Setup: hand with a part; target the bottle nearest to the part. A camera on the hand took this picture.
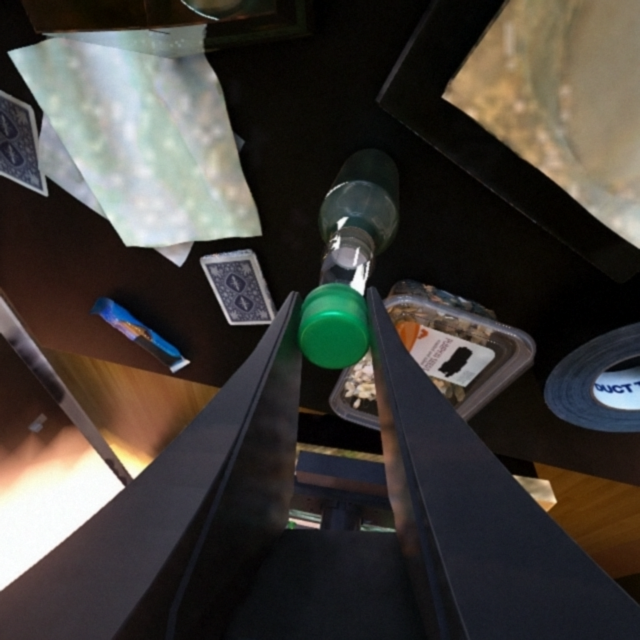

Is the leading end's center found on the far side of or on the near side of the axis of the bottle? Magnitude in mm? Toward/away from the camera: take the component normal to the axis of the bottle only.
far side, 2.3 mm

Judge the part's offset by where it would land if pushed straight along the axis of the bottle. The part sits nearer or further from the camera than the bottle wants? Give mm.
Further, 2.3 mm.

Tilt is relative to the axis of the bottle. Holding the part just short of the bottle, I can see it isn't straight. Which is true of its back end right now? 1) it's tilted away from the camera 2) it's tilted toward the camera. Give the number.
2

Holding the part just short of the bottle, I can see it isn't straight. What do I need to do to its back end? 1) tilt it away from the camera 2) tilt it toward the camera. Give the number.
1

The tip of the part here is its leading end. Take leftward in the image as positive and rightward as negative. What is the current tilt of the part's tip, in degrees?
6°
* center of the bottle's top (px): (342, 282)
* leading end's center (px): (334, 312)
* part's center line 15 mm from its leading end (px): (333, 335)
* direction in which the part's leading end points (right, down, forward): [0.07, -0.56, 0.83]
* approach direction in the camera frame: [0.19, -0.62, 0.76]
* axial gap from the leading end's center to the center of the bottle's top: 17.8 mm
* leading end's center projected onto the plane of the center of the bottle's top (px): (341, 287)
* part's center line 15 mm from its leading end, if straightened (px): (328, 338)
